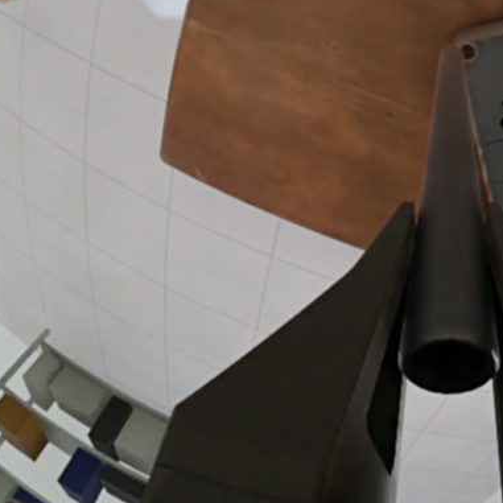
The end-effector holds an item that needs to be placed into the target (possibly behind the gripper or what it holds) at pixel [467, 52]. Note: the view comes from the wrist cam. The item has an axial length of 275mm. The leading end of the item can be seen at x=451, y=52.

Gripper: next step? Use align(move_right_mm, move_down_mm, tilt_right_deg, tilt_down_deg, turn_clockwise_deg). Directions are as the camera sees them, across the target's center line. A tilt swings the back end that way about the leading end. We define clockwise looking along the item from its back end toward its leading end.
align(13.8, 6.7, 1, 1, 0)
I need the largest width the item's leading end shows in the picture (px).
17
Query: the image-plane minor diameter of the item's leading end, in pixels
17
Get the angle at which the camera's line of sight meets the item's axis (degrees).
10
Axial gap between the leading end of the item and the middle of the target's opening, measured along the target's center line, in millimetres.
Can't tell exactly when looking along the axis: probably 7 to 44 mm. A side view would settle it.
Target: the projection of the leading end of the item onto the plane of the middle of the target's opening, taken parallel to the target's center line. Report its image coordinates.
x=450, y=44
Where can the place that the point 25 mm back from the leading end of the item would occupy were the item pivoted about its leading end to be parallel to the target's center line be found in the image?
x=452, y=59
